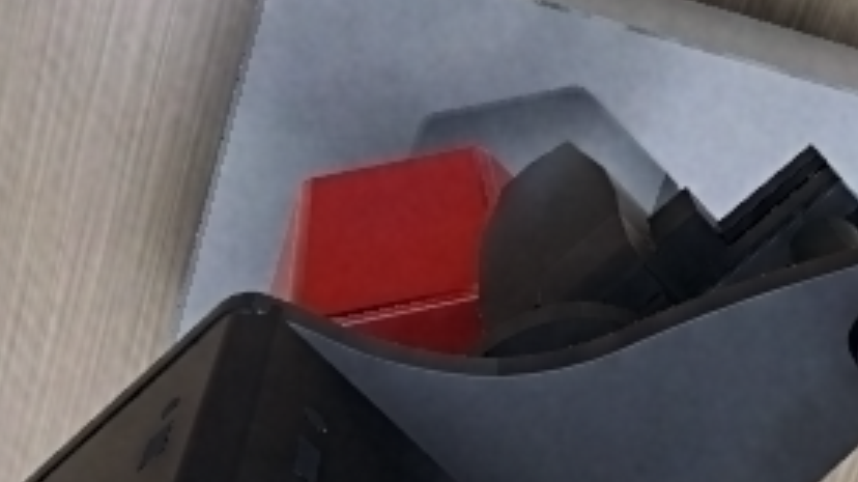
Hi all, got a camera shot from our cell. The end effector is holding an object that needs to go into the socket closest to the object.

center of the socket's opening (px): [530, 226]
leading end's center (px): [427, 298]
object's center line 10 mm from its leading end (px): [430, 333]
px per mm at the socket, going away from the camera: 6.2
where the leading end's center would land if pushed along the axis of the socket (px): [420, 221]
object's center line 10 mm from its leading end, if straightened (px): [430, 334]

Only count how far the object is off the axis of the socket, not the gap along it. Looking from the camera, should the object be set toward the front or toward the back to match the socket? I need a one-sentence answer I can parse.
It should be set toward the back.

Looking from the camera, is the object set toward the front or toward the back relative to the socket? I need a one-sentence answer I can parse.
It is set toward the front.

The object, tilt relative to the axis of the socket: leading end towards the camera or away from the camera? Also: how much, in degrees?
0°
